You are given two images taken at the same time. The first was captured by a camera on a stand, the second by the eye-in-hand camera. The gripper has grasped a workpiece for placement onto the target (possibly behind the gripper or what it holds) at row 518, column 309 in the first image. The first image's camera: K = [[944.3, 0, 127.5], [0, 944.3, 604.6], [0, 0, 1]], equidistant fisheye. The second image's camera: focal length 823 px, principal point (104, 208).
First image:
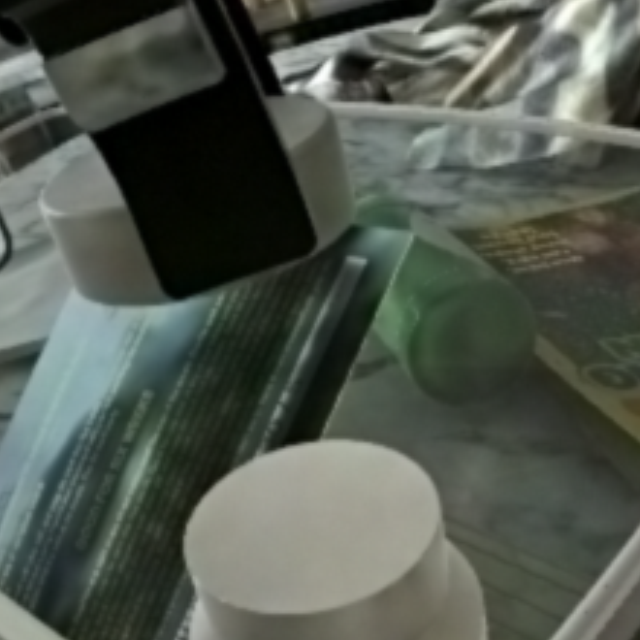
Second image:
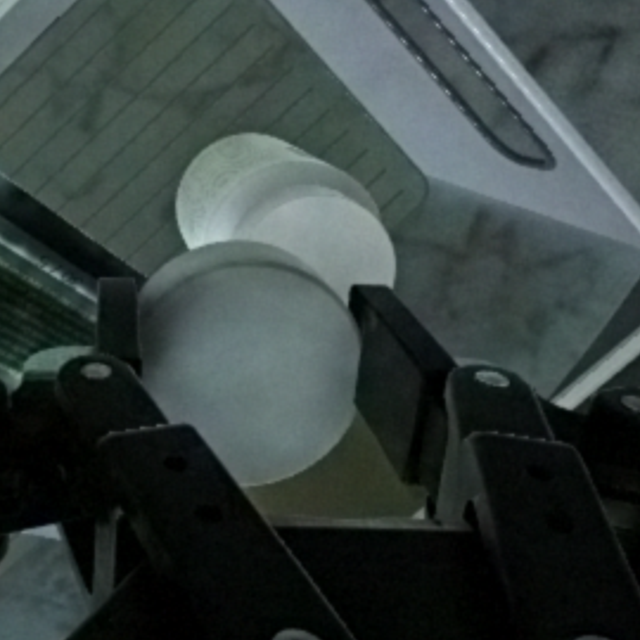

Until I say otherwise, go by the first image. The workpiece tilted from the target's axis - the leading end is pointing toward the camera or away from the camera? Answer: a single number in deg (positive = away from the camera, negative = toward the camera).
-1.0
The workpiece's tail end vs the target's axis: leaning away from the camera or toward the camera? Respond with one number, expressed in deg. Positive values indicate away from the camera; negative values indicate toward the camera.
+1.0
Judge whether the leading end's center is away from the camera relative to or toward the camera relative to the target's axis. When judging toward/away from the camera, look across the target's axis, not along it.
Away
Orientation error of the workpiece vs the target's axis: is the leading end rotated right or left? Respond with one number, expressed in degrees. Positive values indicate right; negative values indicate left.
+1.0
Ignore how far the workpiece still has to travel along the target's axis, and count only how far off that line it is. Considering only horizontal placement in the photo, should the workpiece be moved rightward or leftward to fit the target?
It should be moved rightward.
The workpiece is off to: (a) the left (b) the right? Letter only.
a
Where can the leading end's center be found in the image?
(212, 234)
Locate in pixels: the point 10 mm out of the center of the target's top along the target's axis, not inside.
(296, 467)
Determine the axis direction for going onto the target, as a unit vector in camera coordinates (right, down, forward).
[0.31, 0.69, 0.65]
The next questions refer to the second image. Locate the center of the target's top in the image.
(316, 273)
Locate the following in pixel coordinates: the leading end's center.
(232, 347)
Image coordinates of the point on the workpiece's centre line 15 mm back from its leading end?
(245, 377)
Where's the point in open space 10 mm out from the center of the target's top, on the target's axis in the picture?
(328, 284)
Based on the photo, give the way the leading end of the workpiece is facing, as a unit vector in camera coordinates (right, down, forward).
[-0.01, -0.22, 0.98]
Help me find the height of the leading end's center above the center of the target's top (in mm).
37.7 mm
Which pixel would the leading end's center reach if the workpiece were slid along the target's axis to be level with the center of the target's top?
(205, 293)
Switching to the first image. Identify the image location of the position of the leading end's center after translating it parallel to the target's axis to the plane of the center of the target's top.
(268, 424)
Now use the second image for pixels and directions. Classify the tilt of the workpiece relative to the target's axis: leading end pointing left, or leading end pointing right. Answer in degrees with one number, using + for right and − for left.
+0.9
